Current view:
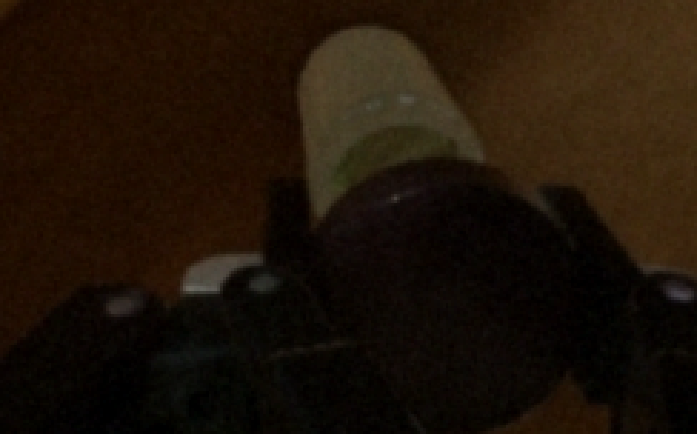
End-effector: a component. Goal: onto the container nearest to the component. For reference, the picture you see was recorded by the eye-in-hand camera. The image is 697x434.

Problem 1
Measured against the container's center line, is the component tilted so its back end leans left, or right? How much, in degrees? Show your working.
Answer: Leading end at [434, 282]
10 mm back along its center line: [444, 312]
If it were straight, that would be at [445, 313]
The difference has a component of 0.0 px right
At about 6.49 px/mm, that's 0.0 / 6.49 = 0.0 mm
Its back end leans asin(0.0 / 10) = 0° that way
Answer: 0°

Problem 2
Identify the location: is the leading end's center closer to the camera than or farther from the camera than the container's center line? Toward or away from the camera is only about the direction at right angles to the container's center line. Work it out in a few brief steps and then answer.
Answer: Leading end at [434, 282], container at [404, 198]
Gap along the axis ≈ 51.3 mm
Pushed straight on, it lands at [395, 170]
Its miss has a component of 29.3 px closer to the camera
Scale that way ≈ 4.22 px/mm
Offset = 29.3 / 4.22 = 6.9 mm
Answer: closer

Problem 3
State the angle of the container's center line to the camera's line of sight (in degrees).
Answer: 24°

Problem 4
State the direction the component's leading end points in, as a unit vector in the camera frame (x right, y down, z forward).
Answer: [-0.03, -0.26, 0.96]
